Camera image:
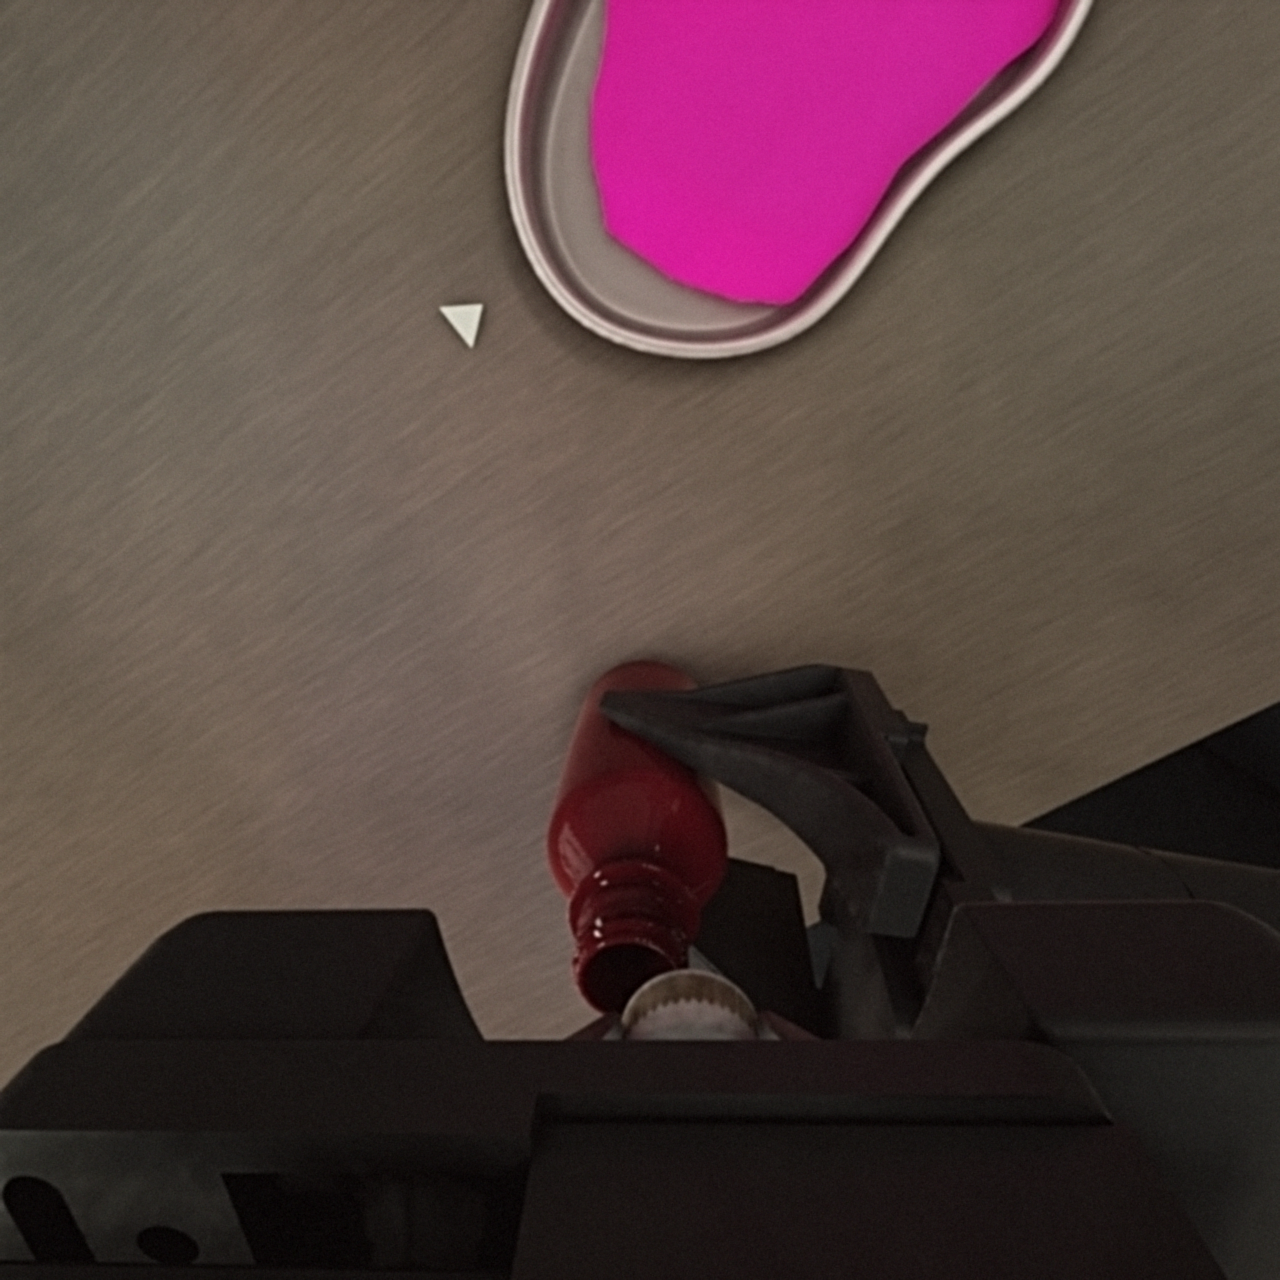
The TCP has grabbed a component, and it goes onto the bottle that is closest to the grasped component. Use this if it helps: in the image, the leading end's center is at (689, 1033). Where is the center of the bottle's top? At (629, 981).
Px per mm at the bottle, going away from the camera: 3.5
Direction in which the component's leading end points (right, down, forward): [0.03, -0.12, 0.99]
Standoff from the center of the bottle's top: 6.8 mm
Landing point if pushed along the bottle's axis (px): (688, 1007)
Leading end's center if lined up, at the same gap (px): (628, 1006)
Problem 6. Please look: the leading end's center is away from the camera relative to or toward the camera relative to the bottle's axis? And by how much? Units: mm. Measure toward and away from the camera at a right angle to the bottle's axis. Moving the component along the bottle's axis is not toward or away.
Away, 7.2 mm
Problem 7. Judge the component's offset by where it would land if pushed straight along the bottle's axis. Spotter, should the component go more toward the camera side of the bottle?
Yes
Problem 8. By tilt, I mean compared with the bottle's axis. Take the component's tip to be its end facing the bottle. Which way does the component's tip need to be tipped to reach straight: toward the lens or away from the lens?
Toward the lens, by 12°.
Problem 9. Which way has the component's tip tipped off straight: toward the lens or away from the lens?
Away from the lens, by 12°.
